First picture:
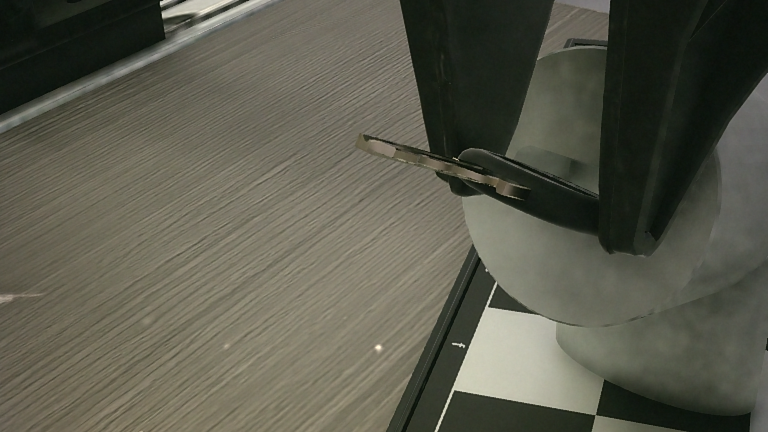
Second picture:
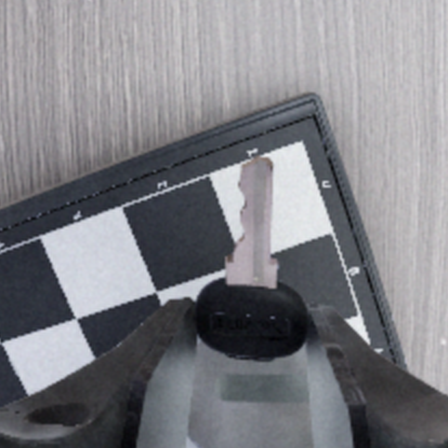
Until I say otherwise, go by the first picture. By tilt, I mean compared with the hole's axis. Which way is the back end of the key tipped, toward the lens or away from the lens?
Toward the lens
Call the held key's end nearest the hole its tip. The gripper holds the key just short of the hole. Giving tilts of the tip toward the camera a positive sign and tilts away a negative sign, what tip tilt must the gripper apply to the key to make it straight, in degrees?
+3°
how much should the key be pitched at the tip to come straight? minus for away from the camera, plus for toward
+3°
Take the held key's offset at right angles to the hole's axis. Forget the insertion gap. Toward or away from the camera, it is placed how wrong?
Too much toward the camera
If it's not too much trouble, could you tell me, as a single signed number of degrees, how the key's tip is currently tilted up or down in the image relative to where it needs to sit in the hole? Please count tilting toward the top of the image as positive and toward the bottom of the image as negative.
-9°
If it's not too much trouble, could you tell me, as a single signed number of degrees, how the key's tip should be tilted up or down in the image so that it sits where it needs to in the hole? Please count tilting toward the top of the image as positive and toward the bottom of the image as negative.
+9°
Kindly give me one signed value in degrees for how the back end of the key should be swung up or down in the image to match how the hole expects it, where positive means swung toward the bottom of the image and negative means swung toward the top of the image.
+9°
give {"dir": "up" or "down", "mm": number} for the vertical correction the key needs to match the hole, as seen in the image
{"dir": "up", "mm": 2.5}
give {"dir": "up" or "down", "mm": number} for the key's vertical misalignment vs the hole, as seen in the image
{"dir": "down", "mm": 2.5}
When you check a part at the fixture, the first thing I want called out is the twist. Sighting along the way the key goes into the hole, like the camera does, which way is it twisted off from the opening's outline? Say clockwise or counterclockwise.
clockwise
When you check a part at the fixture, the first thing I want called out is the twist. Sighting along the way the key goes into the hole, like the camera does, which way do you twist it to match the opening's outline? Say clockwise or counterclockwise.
counterclockwise
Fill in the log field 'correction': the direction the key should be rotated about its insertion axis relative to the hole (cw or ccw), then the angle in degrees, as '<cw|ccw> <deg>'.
ccw 5
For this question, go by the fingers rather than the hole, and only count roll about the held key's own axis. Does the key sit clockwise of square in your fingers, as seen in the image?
Yes
